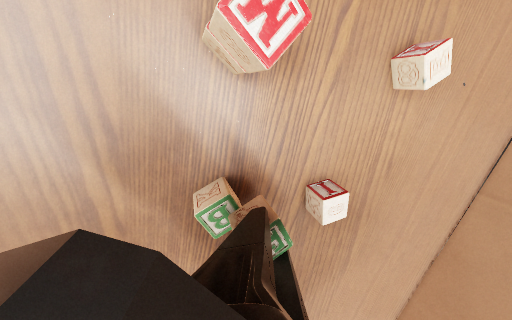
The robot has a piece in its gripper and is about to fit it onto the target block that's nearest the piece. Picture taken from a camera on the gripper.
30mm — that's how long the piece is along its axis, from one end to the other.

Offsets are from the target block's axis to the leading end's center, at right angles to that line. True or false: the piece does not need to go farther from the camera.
True
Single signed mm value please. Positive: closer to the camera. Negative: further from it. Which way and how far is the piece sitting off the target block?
-9
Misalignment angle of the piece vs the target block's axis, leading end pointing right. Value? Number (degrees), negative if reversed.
-3
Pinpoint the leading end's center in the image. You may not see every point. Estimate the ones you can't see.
x=252, y=217
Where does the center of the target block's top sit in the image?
x=222, y=217
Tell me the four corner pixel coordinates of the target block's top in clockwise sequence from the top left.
x=192, y=215, x=230, y=193, x=248, y=219, x=215, y=240
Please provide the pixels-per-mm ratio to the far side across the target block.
1.1
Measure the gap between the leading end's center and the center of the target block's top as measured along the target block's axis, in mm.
2
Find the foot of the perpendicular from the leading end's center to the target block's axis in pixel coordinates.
x=222, y=219
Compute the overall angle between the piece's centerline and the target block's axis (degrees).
3
